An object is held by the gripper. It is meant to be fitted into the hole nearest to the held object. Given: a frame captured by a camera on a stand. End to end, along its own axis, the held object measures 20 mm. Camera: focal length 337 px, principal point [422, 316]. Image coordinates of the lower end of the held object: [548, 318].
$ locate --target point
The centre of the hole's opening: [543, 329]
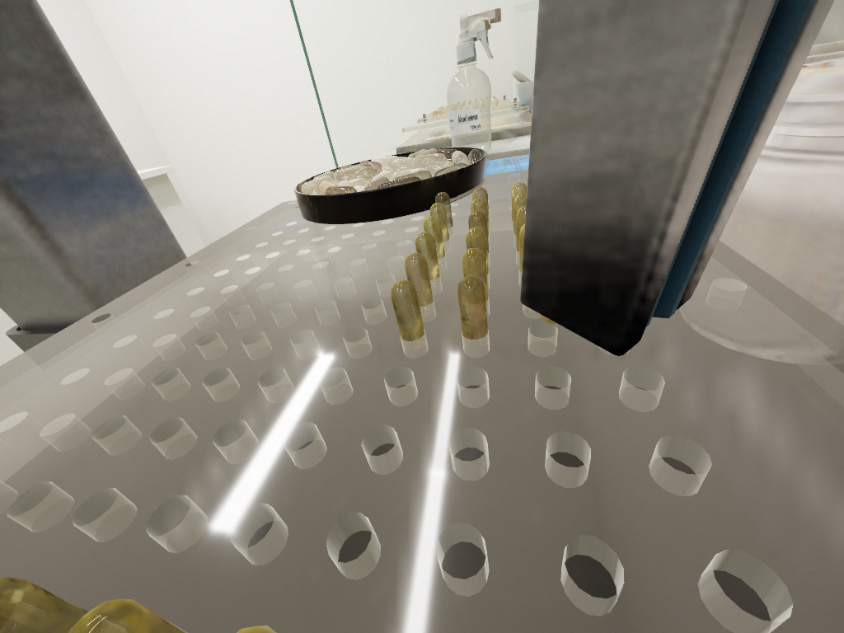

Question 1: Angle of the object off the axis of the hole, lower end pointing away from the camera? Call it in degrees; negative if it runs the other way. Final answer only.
14
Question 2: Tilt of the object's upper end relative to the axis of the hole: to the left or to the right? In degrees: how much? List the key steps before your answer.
Lower end at [548, 318]
10 mm back along its center line: [568, 287]
If it were straight, that would be at [550, 277]
The difference has a component of 17.9 px to the right
At about 5.45 px/mm, that's 17.9 / 5.45 = 3.3 mm
Its upper end leans asin(3.3 / 10) = 19° that way, so its lower end points to the left
So: 19° right
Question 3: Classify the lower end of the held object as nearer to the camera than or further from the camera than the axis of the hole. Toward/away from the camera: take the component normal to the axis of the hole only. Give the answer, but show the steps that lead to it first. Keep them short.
Lower end at [548, 318], hole at [543, 329]
Gap along the axis ≈ 3.9 mm
Pushed straight in, it lands at [547, 333]
Its miss has a component of 3.6 px nearer to the camera
Scale that way ≈ 2.64 px/mm
Offset = 3.6 / 2.64 = 1.4 mm
So: Nearer
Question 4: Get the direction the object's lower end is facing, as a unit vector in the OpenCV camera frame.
[-0.09, 0.61, 0.79]
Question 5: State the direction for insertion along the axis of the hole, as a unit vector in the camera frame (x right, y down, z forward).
[0.16, 0.83, 0.54]
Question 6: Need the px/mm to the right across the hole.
4.7
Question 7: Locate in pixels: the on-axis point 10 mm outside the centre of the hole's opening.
[544, 291]
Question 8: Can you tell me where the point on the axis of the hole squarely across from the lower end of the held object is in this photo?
[543, 315]
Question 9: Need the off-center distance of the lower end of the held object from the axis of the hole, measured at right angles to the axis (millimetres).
1.7
